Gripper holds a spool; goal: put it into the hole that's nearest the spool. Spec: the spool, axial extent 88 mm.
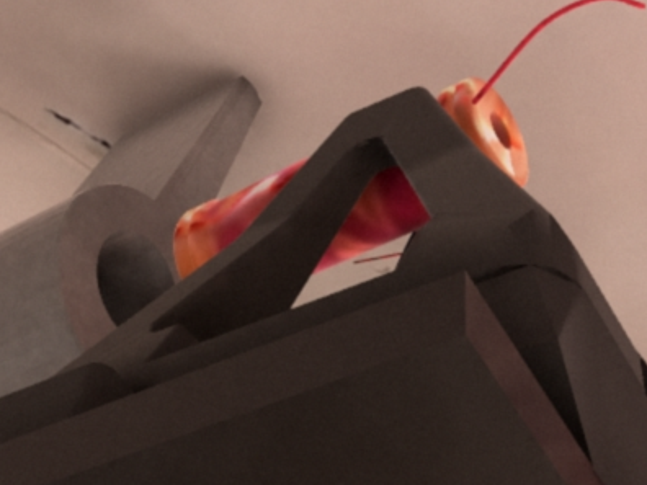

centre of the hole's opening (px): (138, 287)
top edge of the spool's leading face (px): (185, 212)
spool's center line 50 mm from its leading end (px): (449, 153)
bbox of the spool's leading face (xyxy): [169, 211, 240, 317]
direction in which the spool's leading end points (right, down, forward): [-0.82, 0.44, 0.36]
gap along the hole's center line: 12 mm
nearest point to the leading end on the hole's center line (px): (192, 264)
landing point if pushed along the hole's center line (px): (153, 286)
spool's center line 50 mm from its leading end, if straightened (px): (449, 156)
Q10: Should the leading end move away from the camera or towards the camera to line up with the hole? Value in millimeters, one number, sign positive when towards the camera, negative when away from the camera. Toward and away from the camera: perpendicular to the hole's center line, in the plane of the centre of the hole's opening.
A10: +4
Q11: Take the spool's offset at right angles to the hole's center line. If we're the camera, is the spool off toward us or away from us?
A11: away from us
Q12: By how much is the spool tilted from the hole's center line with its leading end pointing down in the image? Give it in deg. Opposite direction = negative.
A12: +1
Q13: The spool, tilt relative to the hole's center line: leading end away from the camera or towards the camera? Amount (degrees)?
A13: 0°
